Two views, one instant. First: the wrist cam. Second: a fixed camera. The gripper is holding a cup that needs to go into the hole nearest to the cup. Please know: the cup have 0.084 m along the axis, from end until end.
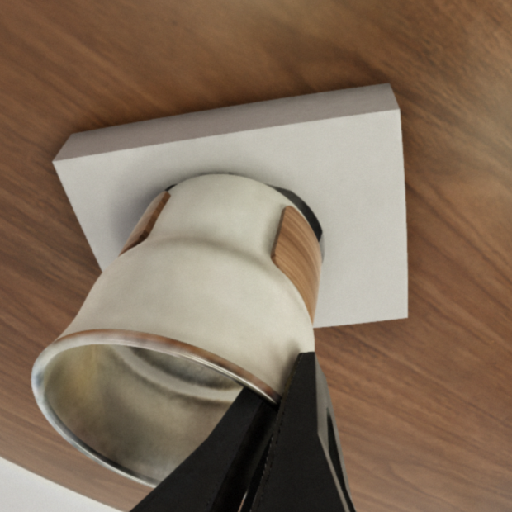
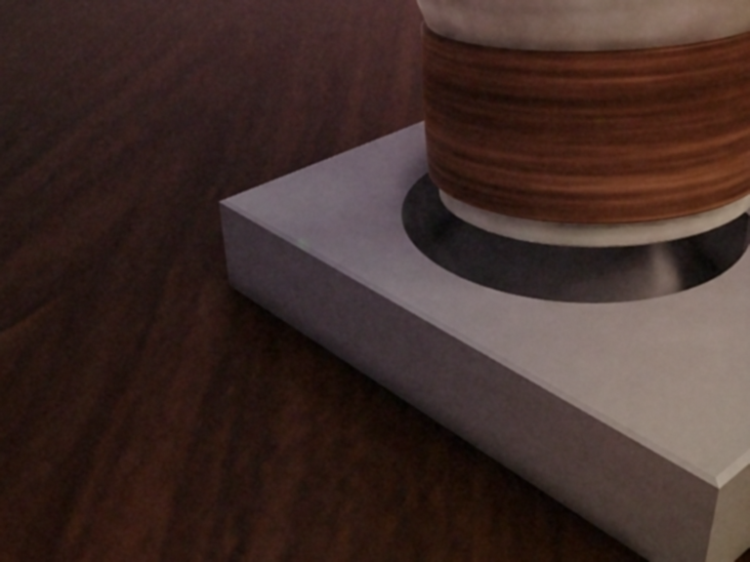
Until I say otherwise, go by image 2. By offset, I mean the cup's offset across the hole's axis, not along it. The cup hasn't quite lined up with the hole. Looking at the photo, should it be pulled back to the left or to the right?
It should be pulled back to the left.
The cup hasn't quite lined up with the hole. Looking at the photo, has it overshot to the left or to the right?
It has overshot to the right.
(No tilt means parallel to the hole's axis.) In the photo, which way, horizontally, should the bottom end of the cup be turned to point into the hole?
Left
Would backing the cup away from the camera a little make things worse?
Yes
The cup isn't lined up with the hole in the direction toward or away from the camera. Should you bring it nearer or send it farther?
Nearer
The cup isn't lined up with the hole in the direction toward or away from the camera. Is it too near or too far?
Too far
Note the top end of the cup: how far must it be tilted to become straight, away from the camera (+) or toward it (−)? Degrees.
-6.1°
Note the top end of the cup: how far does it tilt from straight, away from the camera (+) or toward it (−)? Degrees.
6.1°
